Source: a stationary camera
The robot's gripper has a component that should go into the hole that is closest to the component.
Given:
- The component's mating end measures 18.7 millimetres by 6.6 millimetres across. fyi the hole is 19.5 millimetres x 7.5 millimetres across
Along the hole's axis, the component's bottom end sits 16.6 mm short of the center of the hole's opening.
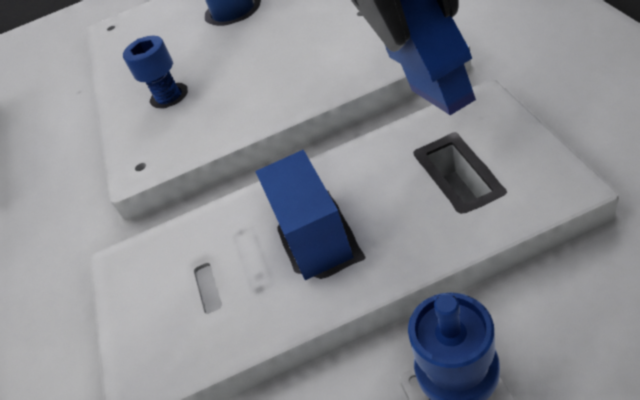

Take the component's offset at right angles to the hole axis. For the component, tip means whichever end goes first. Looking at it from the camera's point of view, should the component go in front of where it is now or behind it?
front
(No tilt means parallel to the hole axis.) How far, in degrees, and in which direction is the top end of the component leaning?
12° to the left
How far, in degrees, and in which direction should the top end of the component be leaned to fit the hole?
12° to the right
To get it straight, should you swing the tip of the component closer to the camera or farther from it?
farther
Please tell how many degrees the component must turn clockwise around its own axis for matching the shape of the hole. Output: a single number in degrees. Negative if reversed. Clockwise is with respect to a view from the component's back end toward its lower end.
4
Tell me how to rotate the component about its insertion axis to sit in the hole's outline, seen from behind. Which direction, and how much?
Clockwise, 4 degrees
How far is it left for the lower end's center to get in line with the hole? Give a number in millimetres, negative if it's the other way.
-1.7
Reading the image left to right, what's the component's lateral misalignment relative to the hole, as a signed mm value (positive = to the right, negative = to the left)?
-1.7 mm
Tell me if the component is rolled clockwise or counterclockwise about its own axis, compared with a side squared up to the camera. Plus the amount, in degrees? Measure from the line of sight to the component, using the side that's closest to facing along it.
Counterclockwise, 20°
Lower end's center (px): (442, 95)
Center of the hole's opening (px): (458, 171)
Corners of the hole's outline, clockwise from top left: (424, 153), (452, 141), (494, 190), (464, 204)
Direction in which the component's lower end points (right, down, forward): [0.42, 0.73, 0.54]
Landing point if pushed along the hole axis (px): (448, 147)
